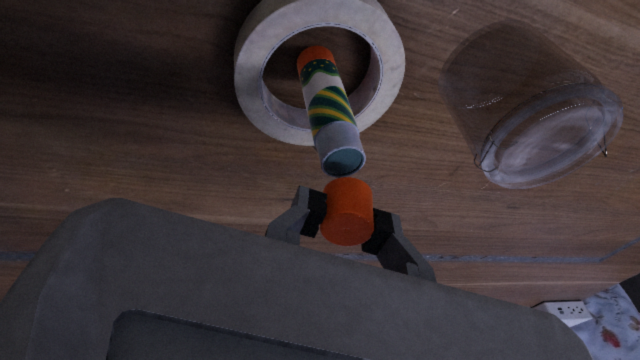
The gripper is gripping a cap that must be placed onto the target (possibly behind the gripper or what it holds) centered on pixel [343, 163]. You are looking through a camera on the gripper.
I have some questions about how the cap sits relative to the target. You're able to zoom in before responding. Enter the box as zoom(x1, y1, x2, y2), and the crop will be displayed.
zoom(260, 100, 400, 240)
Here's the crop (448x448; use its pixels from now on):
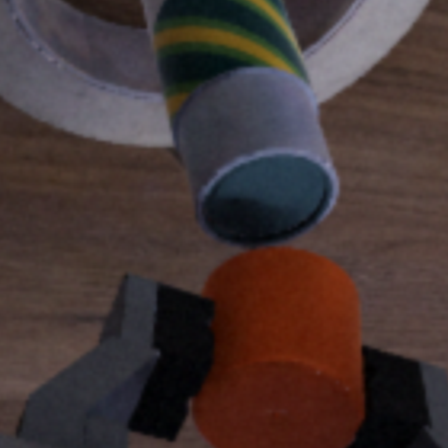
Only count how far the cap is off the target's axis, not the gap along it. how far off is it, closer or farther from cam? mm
farther, 11 mm
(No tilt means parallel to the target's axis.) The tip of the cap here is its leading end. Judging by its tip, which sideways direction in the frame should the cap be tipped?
Left
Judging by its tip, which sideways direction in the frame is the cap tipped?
Right
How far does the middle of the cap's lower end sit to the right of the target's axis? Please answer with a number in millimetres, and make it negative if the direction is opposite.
-3
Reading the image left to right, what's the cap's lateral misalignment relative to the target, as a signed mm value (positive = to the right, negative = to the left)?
-3 mm
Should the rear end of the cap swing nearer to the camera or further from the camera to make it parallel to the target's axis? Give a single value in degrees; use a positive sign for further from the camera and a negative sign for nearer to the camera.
10
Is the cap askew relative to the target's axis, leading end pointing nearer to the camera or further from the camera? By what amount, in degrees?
Further, 10°
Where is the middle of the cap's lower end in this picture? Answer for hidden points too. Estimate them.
[279, 304]
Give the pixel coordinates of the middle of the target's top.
[267, 202]
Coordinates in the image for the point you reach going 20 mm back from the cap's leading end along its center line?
[277, 397]
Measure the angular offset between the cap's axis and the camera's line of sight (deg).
46°
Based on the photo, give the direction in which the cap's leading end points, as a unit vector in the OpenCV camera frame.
[0.07, -0.68, 0.73]
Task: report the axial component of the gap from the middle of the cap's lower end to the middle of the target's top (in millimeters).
13 mm
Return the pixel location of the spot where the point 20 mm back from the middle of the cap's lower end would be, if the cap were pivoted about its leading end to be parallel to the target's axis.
[306, 405]
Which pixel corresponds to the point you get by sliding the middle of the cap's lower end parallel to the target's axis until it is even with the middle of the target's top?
[263, 246]
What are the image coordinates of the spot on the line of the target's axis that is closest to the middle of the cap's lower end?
[284, 261]
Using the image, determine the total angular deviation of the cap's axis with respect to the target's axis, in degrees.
15°
